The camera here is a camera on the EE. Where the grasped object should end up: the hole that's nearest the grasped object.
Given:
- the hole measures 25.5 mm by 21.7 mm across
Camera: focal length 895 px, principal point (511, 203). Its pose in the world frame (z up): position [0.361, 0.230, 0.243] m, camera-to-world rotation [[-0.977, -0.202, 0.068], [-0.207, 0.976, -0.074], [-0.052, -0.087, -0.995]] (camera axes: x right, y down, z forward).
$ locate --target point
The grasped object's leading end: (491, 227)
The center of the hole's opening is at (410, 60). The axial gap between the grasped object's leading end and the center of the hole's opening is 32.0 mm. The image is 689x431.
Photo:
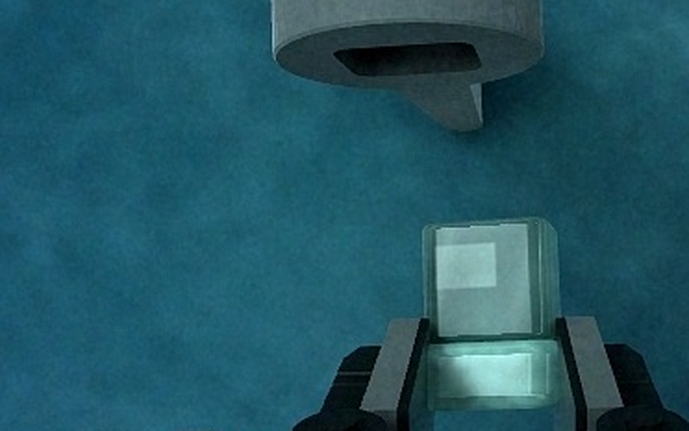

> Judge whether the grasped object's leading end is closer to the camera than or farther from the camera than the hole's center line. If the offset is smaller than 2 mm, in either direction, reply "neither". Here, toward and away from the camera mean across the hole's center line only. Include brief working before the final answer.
Leading end at (491, 227), hole at (410, 60)
Gap along the axis ≈ 32.0 mm
Pushed straight in, it lands at (484, 54)
Its miss has a component of 4.1 px closer to the camera
Scale that way ≈ 1.36 px/mm
Offset = 4.1 / 1.36 = 3.0 mm
Answer: closer

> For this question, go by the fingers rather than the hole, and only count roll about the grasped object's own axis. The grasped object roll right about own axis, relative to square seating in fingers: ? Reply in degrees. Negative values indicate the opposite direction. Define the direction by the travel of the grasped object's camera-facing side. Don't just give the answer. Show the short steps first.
Across its leading end, its midline runs from (431, 230) to (552, 223)
Square in the fingers, that would run from (429, 229) to (553, 225)
So it's rolled about 11° left
Answer: -11

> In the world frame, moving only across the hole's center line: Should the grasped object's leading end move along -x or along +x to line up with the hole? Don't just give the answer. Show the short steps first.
Move right ≈ -13.7 mm, along [-0.96, -0.25, -0.11]
Move farther from the camera ≈ 3.0 mm, along [0.11, 0.03, -0.99]
x: -13.7 × -0.96 + 3.0 × 0.11 = 13.5 mm
Answer: +x

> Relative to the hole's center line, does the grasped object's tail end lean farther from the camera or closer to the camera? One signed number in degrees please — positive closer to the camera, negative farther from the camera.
6

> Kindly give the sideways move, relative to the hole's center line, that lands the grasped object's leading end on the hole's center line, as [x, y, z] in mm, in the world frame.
[13.5, 3.5, -1.5]

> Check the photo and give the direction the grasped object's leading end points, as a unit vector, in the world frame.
[0.25, -0.96, -0.10]

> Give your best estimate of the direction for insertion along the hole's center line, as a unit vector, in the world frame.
[0.25, -0.97, 0.00]

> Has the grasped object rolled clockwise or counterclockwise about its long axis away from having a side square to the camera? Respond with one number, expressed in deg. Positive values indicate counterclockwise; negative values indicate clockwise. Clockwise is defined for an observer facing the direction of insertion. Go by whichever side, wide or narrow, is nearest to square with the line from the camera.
11

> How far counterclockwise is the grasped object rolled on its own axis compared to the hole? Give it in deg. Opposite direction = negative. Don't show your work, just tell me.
5

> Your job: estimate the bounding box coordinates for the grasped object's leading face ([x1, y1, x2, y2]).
[418, 214, 559, 237]

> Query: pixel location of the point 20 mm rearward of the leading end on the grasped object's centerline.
(495, 338)

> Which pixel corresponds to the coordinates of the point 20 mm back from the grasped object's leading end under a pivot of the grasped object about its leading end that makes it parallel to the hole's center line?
(496, 338)

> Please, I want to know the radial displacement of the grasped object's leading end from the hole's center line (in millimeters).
14.0
